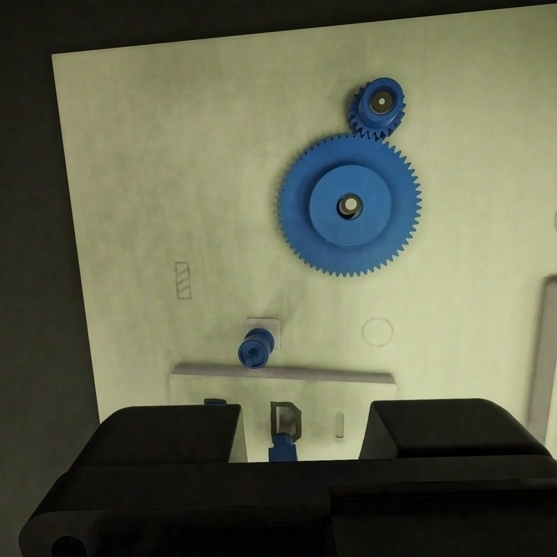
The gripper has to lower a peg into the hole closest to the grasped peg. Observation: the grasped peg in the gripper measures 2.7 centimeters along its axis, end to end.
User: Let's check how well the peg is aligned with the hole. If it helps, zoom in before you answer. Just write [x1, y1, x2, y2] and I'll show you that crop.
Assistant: [230, 390, 330, 490]
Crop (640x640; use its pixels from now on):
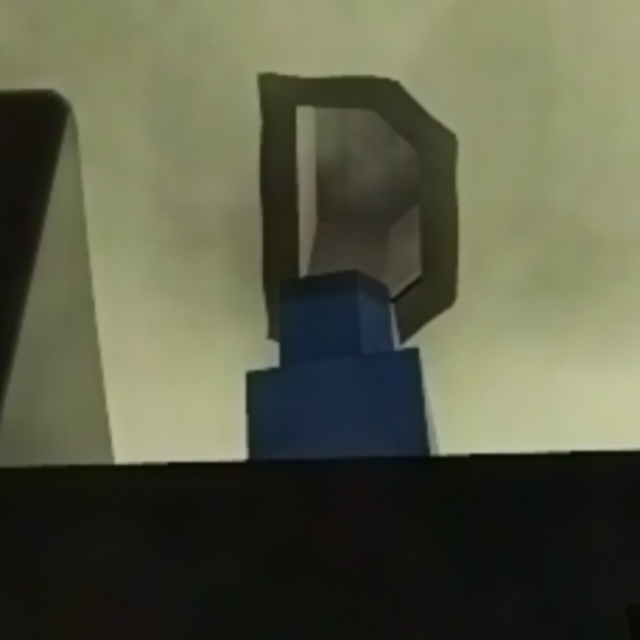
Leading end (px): (349, 358)
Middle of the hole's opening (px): (358, 214)
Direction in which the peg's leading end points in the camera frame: [-0.03, -0.29, 0.96]
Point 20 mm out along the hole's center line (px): (328, 391)
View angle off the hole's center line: 35.3 degrees
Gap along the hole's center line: 9 mm
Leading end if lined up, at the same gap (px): (345, 292)
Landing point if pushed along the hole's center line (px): (362, 278)
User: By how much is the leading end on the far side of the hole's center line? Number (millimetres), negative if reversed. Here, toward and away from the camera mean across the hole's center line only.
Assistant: 6
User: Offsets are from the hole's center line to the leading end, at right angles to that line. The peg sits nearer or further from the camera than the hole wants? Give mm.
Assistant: Further, 6 mm.
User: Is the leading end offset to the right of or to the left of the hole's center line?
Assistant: Right
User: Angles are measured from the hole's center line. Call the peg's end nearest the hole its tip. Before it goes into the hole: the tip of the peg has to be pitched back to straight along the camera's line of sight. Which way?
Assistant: Away from the lens
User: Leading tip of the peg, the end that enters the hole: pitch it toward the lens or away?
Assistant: Away
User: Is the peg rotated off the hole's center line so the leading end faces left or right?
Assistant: Left
